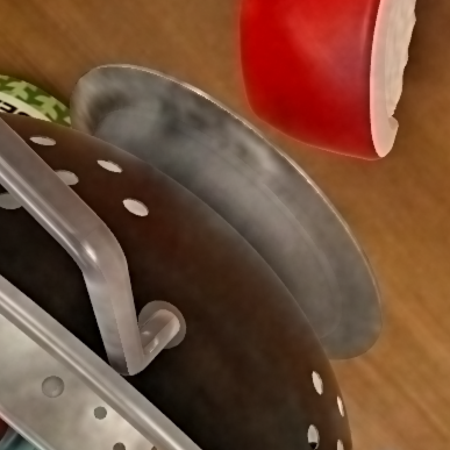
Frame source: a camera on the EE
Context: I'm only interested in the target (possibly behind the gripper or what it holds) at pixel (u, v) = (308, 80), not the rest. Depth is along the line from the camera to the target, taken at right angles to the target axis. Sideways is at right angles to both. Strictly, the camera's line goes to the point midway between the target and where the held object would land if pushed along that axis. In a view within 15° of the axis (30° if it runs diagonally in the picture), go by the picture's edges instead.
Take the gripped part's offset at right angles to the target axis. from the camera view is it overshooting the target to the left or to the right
to the right
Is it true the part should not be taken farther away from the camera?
Yes
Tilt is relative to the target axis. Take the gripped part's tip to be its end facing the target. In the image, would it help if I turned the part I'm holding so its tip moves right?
No
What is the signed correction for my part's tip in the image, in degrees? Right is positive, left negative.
-6°
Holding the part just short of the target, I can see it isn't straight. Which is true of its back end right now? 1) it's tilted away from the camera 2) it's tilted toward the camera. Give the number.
1
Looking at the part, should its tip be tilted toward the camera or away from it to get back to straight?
away
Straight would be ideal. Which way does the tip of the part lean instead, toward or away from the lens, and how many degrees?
Toward the lens, 9°
